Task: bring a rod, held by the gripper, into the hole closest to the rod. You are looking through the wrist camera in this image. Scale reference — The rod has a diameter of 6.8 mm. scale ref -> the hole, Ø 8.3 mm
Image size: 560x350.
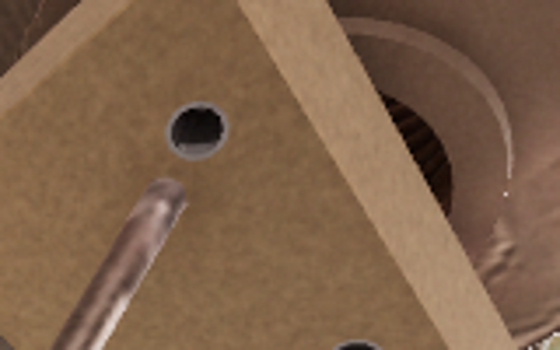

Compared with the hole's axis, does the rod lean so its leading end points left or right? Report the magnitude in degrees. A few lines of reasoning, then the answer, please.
Leading end at (165, 197)
20 mm back along its center line: (108, 292)
If it were straight, that would be at (125, 292)
The difference has a component of 16.2 px left
At about 6.76 px/mm, that's 16.2 / 6.76 = 2.4 mm
Its rear end leans asin(2.4 / 20) = 7° that way, so its leading end points right
Answer: right, 7 degrees
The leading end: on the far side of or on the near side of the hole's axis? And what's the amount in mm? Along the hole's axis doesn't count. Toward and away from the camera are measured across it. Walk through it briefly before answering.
Leading end at (165, 197), hole at (196, 131)
Gap along the axis ≈ 20.0 mm
Pushed straight in, it lands at (201, 109)
Its miss has a component of 22.9 px to the near side
Scale that way ≈ 6.3 px/mm
Offset = 22.9 / 6.3 = 3.6 mm
Answer: near side, 3.6 mm
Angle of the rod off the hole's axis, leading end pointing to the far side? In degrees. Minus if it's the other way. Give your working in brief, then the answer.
If it were straight, the rod would be seen about 39° from end-on
It's seen about 43° from end-on
Its rear end leans 43 - 39 = 4° to the far side, so its leading end points to the near side
Answer: -4
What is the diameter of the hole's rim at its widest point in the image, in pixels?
54 px
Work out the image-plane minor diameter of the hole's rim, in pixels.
46 px
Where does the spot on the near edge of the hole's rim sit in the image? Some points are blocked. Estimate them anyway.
(206, 107)
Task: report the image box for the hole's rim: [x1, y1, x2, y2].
[171, 107, 223, 154]
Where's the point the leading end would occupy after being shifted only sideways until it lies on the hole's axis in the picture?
(161, 217)
